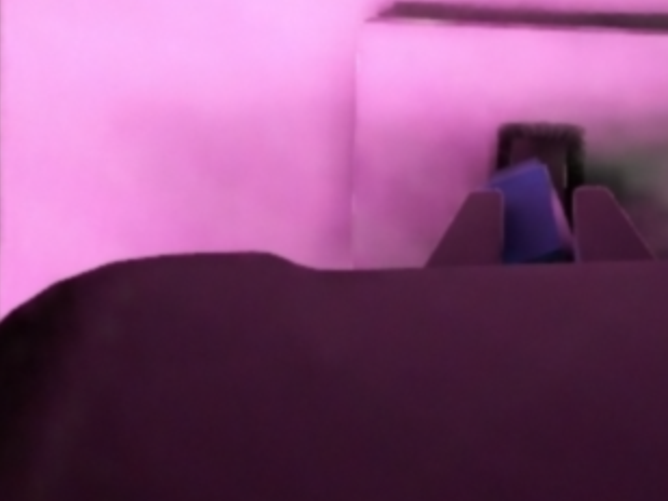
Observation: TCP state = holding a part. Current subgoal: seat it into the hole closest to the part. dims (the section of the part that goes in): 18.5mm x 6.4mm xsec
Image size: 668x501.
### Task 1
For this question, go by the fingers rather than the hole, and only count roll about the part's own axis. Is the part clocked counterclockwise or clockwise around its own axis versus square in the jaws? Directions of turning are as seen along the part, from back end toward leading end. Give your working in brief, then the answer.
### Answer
Across its leading end, its midline runs from [516, 234] to [561, 218]
Square in the fingers, that would run from [514, 227] to [562, 225]
So it's rolled about 19° counterclockwise
Answer: Counterclockwise
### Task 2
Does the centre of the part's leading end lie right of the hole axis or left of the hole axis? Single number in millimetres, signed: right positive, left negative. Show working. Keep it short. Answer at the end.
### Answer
Leading end at [538, 226], hole at [536, 210]
Gap along the axis ≈ 1.8 mm
Pushed straight in, it lands at [538, 223]
Its miss has a component of 2.3 px right
Scale that way ≈ 7.42 px/mm
Offset = 2.3 / 7.42 = 0.3 mm
Answer: 0.3
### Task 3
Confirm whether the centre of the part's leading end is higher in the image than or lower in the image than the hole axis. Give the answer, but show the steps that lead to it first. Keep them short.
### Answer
Leading end at [538, 226], hole at [536, 210]
Gap along the axis ≈ 1.8 mm
Pushed straight in, it lands at [538, 223]
Its miss has a component of 13.1 px down in the image
Scale that way ≈ 7.28 px/mm
Offset = 13.1 / 7.28 = 1.8 mm
Answer: Lower
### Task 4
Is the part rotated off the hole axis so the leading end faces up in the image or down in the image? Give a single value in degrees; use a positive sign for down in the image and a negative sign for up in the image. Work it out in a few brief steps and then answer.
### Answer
Leading end at [538, 226]
10 mm back along its center line: [539, 251]
If it were straight, that would be at [537, 243]
The difference has a component of 7.5 px down in the image
At about 7.76 px/mm, that's 7.5 / 7.76 = 1.0 mm
Its back end leans asin(1.0 / 10) = 6° that way, so its leading end points up in the image
Answer: -6
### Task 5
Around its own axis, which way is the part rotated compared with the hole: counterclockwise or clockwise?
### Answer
Counterclockwise
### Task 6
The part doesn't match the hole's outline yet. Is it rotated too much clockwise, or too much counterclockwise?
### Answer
It's rotated too much counterclockwise.
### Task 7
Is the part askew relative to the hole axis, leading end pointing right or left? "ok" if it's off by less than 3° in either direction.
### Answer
ok
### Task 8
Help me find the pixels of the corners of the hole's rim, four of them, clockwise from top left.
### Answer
[511, 138], [567, 140], [561, 282], [505, 279]
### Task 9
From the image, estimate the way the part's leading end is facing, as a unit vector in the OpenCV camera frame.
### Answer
[-0.04, -0.20, 0.98]
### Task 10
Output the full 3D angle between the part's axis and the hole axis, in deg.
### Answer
6°
